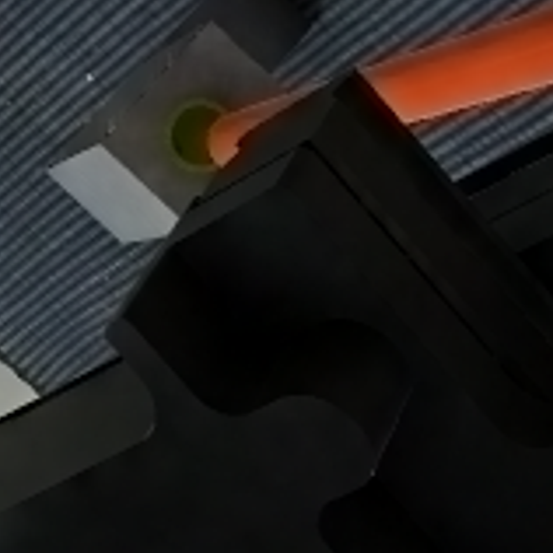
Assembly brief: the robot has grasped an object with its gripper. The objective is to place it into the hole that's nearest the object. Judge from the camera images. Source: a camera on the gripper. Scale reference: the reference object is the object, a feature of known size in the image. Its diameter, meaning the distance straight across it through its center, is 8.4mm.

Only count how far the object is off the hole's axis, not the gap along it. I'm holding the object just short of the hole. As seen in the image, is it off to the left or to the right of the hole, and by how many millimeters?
To the right, 4.1 mm
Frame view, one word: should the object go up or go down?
up
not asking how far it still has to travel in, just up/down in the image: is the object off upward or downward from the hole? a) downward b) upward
a
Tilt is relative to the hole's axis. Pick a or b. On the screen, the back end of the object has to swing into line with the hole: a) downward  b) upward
a
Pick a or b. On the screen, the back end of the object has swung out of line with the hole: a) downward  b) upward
b
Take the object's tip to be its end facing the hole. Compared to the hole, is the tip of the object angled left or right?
Left.
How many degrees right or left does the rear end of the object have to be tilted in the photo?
13.5° left.
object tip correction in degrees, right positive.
13.5
